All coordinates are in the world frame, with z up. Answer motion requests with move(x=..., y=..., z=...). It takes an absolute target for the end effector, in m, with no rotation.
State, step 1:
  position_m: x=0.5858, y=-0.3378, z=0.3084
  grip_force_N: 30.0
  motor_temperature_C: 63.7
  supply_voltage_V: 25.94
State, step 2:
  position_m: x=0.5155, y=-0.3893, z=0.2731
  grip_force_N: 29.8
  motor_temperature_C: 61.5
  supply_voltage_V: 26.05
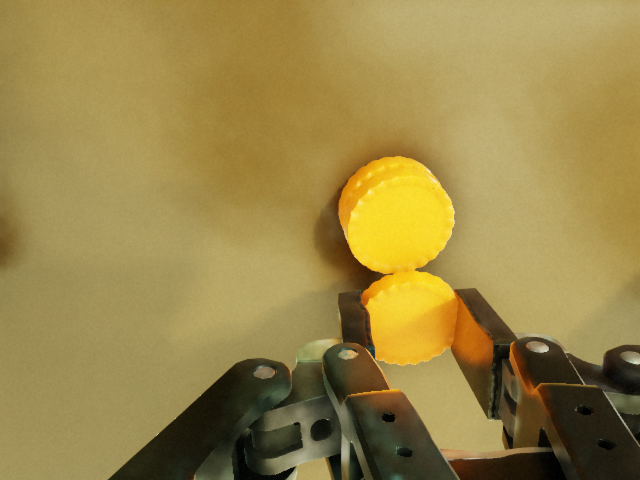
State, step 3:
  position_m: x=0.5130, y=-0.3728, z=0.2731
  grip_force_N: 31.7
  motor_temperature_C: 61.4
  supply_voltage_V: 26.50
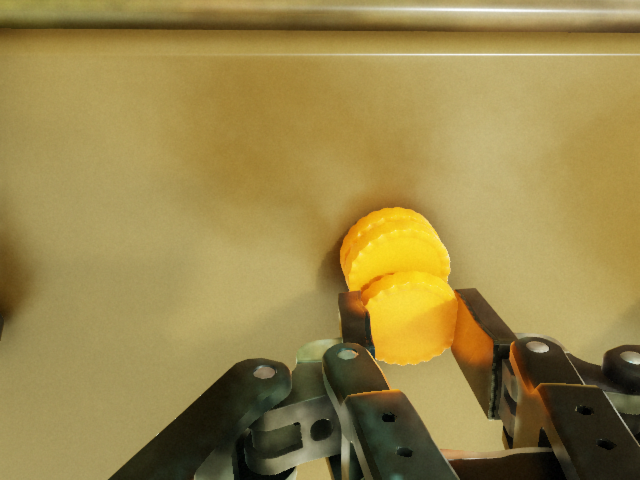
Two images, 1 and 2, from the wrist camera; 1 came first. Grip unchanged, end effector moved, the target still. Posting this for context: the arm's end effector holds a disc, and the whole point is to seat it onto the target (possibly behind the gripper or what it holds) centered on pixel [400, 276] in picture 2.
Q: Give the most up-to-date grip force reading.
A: 31.7 N
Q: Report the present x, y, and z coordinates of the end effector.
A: x=0.5130, y=-0.3728, z=0.2731
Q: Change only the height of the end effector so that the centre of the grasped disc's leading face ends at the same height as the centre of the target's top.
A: move(x=0.5130, y=-0.3728, z=0.2704)
